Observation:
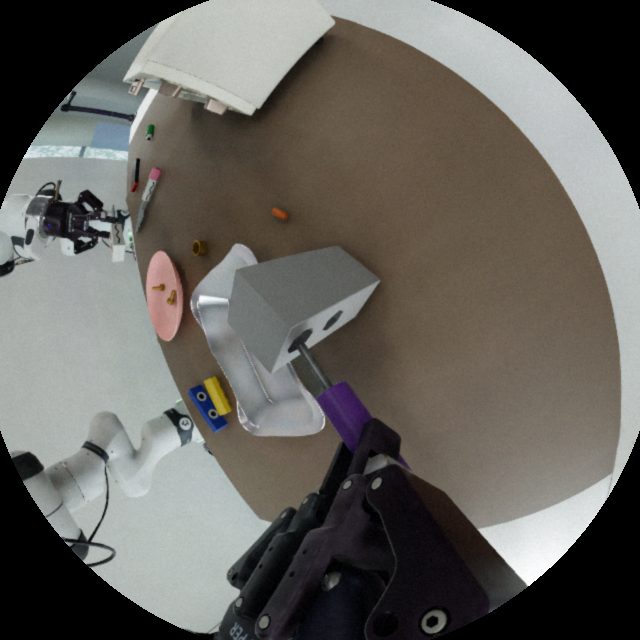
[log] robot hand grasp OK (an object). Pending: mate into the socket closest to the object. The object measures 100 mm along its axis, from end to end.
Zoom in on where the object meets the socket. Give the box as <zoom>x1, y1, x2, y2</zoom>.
<zoom>240, 300, 410, 470</zoom>
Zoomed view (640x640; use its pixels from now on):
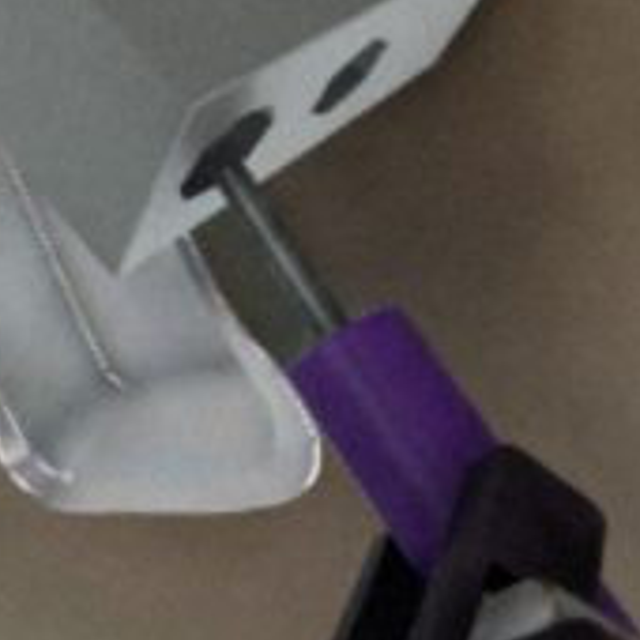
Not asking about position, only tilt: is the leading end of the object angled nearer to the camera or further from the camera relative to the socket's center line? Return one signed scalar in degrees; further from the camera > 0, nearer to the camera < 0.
13
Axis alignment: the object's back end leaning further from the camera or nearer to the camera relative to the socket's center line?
nearer
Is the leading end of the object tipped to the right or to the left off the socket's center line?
right
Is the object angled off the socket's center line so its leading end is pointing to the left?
no
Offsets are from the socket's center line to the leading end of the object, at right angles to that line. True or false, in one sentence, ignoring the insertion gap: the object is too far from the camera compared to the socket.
False, it is not too far from the camera.
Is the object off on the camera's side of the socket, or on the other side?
the camera's side
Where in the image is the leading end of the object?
(227, 170)
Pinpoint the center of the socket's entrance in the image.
(227, 153)
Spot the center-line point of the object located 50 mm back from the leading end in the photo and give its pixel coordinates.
(395, 418)
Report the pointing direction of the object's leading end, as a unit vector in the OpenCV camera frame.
[-0.53, -0.70, 0.49]
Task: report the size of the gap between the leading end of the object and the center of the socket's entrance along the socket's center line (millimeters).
4 mm
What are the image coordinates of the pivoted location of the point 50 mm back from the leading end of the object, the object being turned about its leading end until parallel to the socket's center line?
(440, 383)
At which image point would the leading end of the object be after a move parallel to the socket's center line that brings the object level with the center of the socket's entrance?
(211, 153)
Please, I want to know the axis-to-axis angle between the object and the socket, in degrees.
16°
